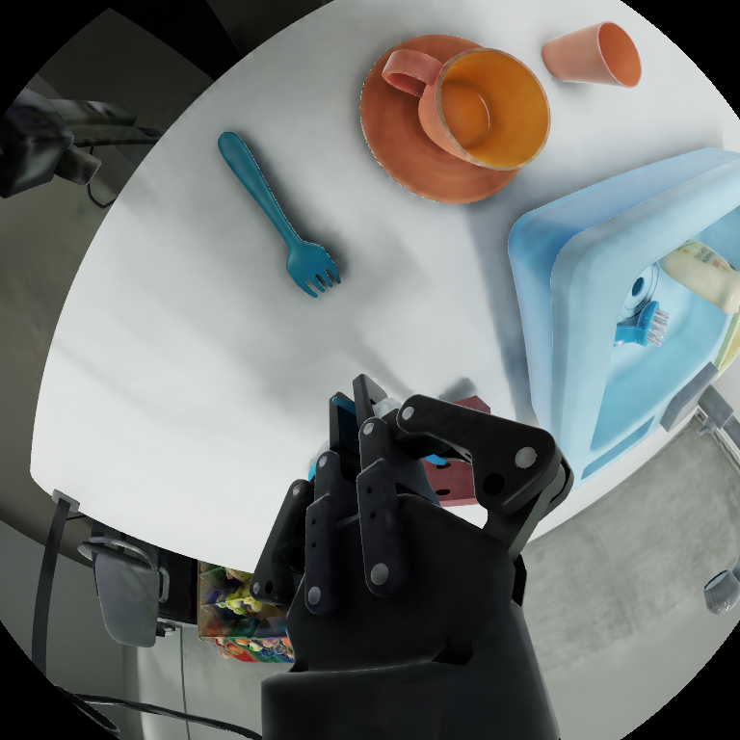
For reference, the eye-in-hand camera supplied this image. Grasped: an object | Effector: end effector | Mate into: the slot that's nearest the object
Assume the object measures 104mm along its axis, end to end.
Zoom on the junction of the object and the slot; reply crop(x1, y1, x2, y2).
crop(390, 420, 490, 520)
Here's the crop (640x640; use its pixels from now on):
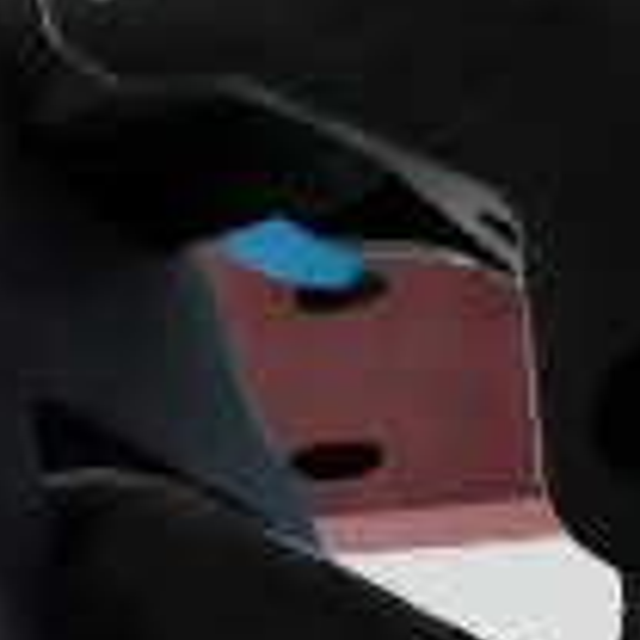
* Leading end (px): (336, 278)
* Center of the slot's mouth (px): (340, 291)
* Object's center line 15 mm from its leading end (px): (272, 237)
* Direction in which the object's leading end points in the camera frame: [0.63, 0.51, 0.59]
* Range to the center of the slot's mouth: 23.3 cm
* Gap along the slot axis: 0.98 cm
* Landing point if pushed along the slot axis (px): (381, 298)

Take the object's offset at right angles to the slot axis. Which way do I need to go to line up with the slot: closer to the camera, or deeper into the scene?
Deeper into the scene.

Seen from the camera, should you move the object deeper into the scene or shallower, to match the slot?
Deeper

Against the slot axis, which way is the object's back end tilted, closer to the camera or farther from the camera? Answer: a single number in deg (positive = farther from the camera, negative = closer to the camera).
-3.7
